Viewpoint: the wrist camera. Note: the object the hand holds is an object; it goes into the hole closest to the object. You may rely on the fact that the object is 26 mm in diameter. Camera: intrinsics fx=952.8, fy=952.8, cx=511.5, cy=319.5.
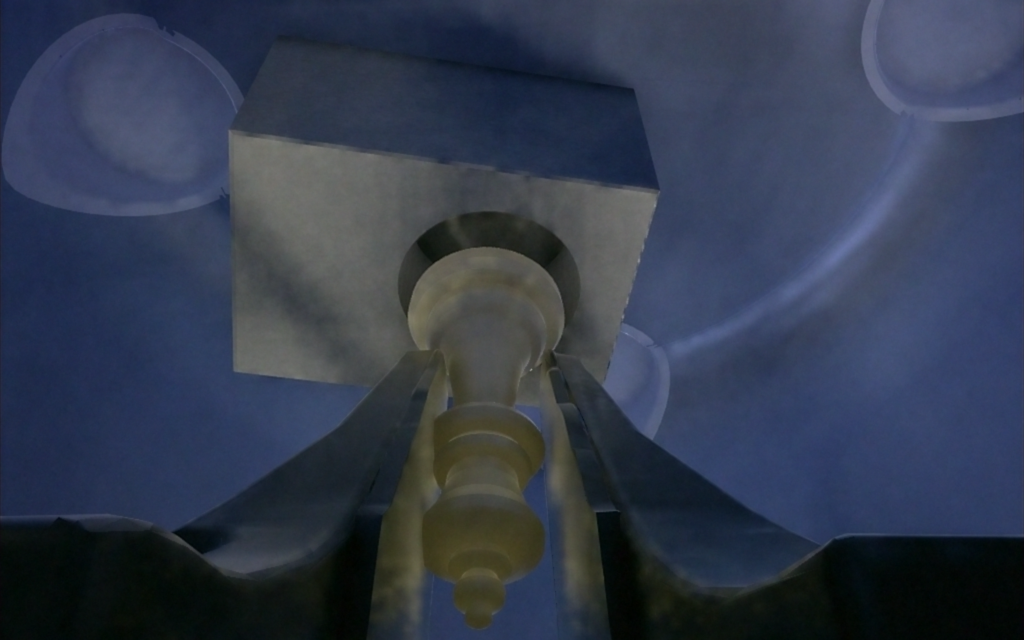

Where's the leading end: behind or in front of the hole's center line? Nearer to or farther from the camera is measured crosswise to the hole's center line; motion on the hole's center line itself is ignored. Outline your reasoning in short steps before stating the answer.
Leading end at [486, 309], hole at [489, 290]
Gap along the axis ≈ 1.0 mm
Pushed straight in, it lands at [486, 306]
Its miss has a component of 15.9 px away from the viewer
Scale that way ≈ 4.79 px/mm
Offset = 15.9 / 4.79 = 3.3 mm
Answer: Behind
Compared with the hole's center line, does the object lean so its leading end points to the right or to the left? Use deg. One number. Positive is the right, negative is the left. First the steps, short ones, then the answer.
Leading end at [486, 309]
50 mm back along its center line: [480, 547]
If it were straight, that would be at [480, 543]
The difference has a component of 0.5 px to the right
At about 7.83 px/mm, that's 0.5 / 7.83 = 0.1 mm
Its tail end leans asin(0.1 / 50) = 0° that way
Answer: 0
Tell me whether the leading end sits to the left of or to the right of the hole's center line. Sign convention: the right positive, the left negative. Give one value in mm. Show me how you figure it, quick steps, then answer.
Leading end at [486, 309], hole at [489, 290]
Gap along the axis ≈ 1.0 mm
Pushed straight in, it lands at [486, 306]
Its miss has a component of 2.0 px to the left
Scale that way ≈ 5.92 px/mm
Offset = 2.0 / 5.92 = 0.3 mm
Answer: -0.3
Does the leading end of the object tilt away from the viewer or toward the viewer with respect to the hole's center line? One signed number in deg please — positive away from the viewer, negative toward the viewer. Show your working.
If it were straight, the object would be seen about 37° from end-on
It's seen about 37° from end-on
Its tail end leans 37 - 37 = 0°
Answer: 0
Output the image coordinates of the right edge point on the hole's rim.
[580, 292]
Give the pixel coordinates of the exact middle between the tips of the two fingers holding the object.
[483, 342]
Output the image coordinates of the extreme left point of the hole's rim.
[397, 287]
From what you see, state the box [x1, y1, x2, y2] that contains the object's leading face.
[410, 245, 562, 366]
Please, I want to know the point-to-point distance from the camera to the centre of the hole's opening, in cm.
16.0 cm
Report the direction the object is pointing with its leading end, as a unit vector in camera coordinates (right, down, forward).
[-0.01, -0.62, 0.79]
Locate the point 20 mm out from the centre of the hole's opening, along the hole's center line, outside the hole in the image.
[487, 366]
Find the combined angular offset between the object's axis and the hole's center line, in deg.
1
